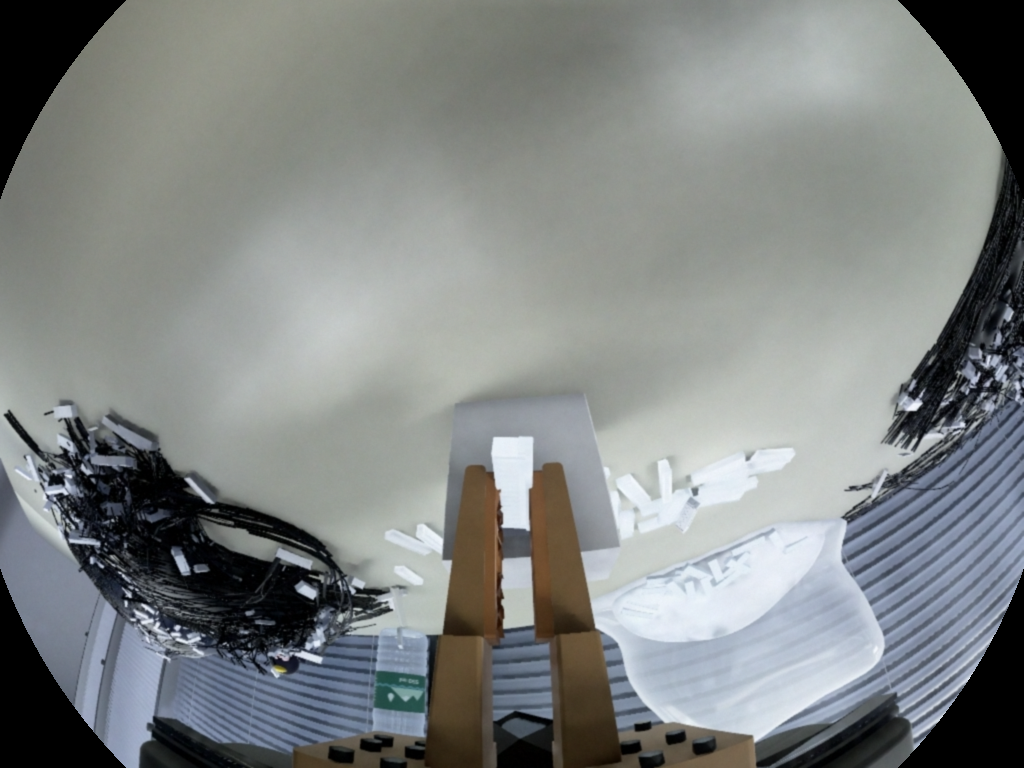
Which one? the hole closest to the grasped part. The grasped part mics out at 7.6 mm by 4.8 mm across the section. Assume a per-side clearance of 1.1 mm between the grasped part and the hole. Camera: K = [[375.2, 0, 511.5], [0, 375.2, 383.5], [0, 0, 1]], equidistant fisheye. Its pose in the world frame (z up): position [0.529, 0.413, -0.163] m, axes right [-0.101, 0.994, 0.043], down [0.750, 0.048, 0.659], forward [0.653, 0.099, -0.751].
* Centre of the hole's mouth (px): (510, 524)
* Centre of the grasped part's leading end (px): (516, 522)
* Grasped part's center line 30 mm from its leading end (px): (512, 449)
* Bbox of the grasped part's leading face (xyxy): [500, 513, 532, 531]
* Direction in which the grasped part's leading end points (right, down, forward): [0.04, 0.74, 0.67]
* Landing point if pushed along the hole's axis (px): (518, 534)
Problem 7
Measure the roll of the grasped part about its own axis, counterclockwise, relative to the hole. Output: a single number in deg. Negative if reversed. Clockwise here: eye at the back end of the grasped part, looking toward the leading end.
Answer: -6
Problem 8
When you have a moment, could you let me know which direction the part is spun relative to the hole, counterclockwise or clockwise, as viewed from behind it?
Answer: Clockwise
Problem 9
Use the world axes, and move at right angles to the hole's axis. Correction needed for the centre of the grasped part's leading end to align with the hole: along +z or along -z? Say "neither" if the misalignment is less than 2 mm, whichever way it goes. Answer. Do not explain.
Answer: -z
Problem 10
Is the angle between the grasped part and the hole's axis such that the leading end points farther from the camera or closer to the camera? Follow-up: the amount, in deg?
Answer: Farther, 1 degree
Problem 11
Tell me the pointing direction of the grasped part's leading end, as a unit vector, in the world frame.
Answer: [0.99, 0.14, -0.01]
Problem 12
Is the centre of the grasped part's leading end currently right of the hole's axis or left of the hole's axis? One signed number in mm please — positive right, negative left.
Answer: 1.8
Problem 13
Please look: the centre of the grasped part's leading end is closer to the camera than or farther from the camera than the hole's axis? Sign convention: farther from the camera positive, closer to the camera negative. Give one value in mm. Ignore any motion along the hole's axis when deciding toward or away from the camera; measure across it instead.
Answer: -3.4
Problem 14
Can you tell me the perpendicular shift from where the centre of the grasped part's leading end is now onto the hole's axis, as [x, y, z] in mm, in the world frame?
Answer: [0.4, -2.1, -3.3]
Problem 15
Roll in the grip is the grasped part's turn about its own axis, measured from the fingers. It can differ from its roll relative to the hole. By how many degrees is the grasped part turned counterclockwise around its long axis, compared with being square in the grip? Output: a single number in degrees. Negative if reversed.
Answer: -5
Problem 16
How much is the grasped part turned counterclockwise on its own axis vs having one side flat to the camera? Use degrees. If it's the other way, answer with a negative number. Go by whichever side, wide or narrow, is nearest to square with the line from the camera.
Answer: -7
